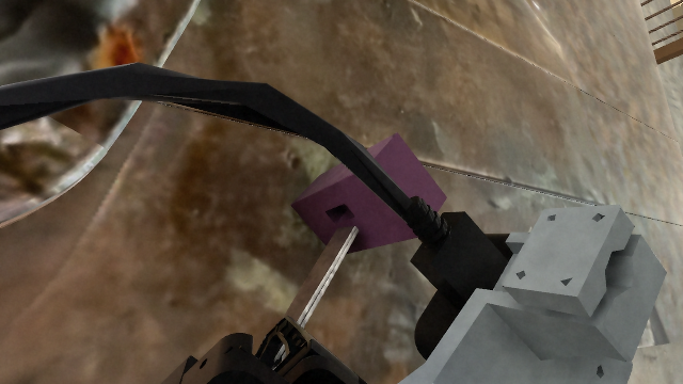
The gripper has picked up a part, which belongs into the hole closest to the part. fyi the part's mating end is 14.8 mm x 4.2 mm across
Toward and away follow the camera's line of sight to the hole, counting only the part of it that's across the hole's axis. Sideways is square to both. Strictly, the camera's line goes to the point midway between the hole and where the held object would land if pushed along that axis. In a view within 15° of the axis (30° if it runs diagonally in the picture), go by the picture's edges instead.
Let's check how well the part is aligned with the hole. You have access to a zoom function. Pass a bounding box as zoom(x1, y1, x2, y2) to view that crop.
zoom(250, 180, 400, 330)
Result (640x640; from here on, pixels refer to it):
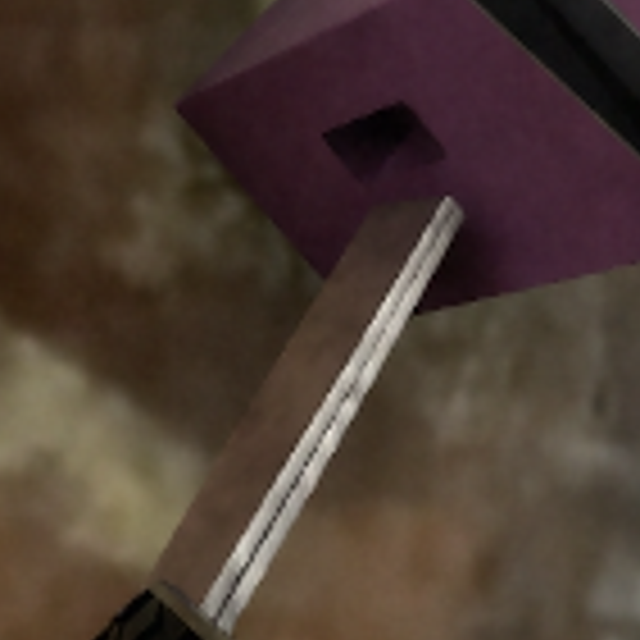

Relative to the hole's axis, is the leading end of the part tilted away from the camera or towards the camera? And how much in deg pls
1 degree towards

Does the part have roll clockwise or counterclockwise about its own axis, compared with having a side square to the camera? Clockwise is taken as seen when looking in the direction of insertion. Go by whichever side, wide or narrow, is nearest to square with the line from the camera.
Clockwise

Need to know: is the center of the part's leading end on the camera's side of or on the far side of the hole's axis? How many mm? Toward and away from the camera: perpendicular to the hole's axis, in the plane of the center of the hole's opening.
3 mm to the far side

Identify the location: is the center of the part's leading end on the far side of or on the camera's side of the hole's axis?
Far side

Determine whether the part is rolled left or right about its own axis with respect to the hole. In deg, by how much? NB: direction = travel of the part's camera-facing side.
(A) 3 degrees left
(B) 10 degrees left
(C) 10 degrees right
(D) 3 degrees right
C

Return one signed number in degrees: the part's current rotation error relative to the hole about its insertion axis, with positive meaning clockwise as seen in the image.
10

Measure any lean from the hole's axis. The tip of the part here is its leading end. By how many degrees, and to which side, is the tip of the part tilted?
7° to the left
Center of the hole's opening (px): [382, 145]
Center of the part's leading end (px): [419, 208]
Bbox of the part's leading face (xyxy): [371, 192, 468, 223]
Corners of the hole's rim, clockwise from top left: [318, 134], [403, 99], [451, 156], [363, 187]
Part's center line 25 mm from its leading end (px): [329, 362]
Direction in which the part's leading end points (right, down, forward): [0.45, -0.69, 0.57]
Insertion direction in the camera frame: [0.54, -0.61, 0.58]
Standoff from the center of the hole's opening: 2 mm
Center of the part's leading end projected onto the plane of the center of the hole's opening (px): [427, 197]
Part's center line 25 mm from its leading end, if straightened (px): [308, 345]
